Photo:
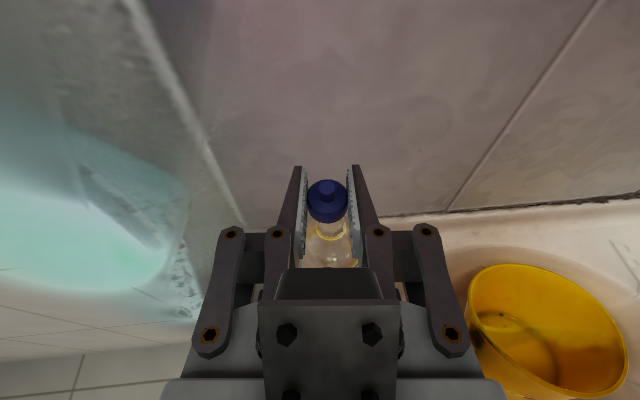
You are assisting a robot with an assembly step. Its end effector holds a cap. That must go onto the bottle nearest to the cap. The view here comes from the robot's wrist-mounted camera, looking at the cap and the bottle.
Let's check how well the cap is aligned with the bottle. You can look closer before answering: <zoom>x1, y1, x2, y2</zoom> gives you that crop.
<zoom>270, 170, 370, 270</zoom>
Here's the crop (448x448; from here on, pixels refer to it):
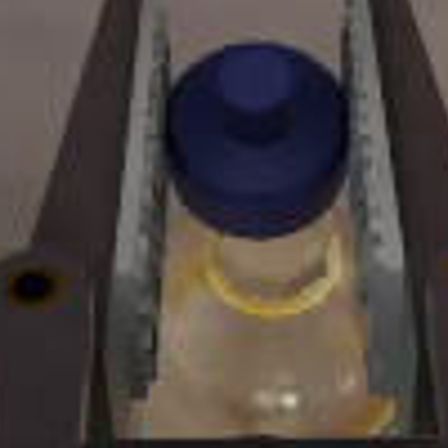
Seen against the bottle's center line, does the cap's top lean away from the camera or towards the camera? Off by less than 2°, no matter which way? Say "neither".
Towards
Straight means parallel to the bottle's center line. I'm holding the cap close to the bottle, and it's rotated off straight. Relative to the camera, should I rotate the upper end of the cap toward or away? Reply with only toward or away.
away
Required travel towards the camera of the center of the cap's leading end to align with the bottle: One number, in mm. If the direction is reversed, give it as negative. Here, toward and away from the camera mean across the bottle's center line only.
-3
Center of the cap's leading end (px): [257, 156]
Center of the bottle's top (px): [272, 226]
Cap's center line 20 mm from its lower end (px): [255, 86]
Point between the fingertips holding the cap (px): [256, 61]
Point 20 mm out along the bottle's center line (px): [273, 159]
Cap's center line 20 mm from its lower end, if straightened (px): [257, 71]
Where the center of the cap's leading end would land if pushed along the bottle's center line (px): [257, 243]
